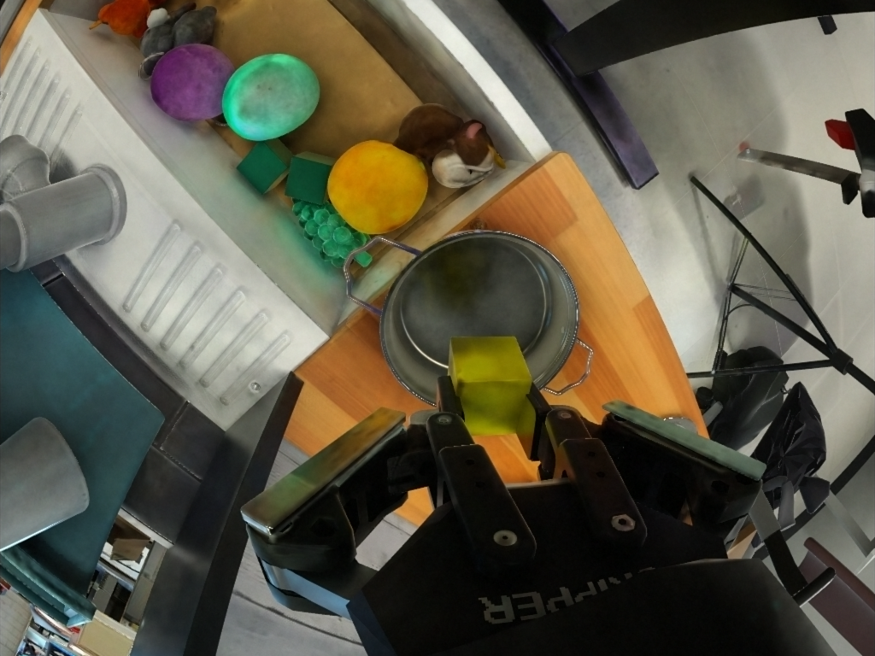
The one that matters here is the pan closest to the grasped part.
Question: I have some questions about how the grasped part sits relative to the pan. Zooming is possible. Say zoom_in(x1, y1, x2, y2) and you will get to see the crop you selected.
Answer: zoom_in(270, 190, 600, 520)
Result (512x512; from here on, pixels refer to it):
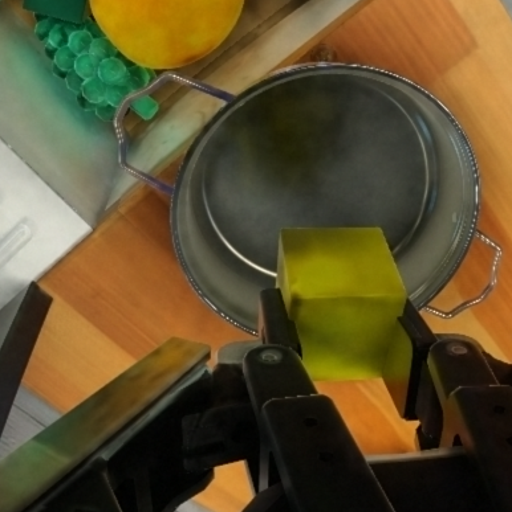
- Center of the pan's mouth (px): (332,221)
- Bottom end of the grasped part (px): (325,270)
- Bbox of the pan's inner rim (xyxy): [177, 71, 475, 342]
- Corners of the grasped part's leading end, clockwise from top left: (279,226), (381,225), (365,308), (273,310)
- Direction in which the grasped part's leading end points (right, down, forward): [-0.07, -0.55, 0.83]
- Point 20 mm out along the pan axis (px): (344,254)
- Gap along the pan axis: 18.6 mm
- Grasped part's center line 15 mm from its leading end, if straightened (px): (334,299)
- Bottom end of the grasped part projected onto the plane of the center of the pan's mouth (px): (315,239)
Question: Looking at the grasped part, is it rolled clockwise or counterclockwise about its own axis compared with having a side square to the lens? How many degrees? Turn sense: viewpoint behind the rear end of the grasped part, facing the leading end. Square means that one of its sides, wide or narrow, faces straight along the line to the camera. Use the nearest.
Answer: 17 degrees clockwise
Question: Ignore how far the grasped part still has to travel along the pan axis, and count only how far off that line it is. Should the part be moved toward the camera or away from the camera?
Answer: toward the camera
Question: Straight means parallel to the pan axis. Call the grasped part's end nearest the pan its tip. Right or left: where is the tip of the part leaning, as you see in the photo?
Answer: right
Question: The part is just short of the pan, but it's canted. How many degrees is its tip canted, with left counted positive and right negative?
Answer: -2°
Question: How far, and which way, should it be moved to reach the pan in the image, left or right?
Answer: 6.7 mm right
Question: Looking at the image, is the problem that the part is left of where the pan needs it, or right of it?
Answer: It's left of it.
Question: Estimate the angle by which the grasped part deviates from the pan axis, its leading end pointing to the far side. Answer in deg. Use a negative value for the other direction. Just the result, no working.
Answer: -7
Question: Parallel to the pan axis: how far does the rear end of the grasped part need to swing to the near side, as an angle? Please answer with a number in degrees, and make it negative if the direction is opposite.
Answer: +7
